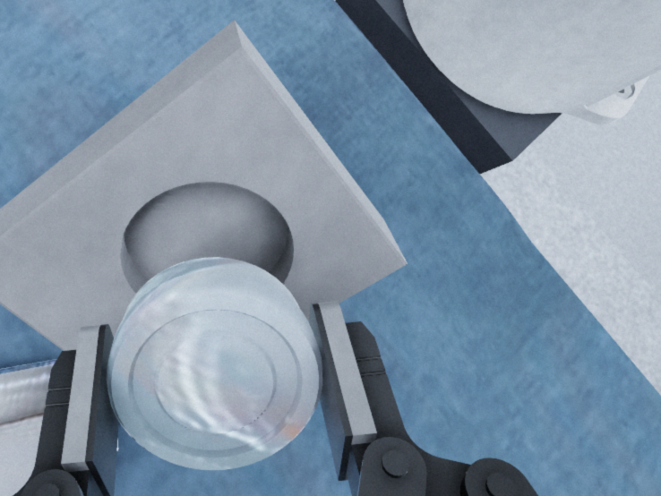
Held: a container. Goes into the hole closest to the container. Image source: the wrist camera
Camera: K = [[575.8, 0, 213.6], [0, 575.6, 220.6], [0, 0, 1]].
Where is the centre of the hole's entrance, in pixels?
[207, 257]
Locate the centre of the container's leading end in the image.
[213, 339]
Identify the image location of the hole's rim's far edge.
[211, 321]
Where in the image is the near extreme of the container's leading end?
[208, 255]
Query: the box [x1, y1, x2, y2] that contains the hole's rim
[120, 181, 293, 321]
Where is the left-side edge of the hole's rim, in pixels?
[120, 262]
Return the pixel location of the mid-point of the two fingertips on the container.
[213, 344]
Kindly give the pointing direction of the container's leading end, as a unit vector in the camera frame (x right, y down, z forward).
[-0.03, -0.33, 0.94]
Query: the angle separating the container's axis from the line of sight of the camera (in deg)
31
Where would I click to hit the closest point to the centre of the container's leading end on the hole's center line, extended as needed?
[212, 338]
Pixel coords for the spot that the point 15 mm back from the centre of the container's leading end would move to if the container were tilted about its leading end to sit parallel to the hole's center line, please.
[215, 381]
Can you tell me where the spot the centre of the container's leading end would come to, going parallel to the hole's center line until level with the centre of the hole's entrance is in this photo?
[208, 258]
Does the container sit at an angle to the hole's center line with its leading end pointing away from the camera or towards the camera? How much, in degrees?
14 deg away
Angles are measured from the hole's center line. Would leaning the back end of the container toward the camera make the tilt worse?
Yes
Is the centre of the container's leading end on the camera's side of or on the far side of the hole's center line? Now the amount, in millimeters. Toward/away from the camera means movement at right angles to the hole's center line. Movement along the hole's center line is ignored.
0 mm
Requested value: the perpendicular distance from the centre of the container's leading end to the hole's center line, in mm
1
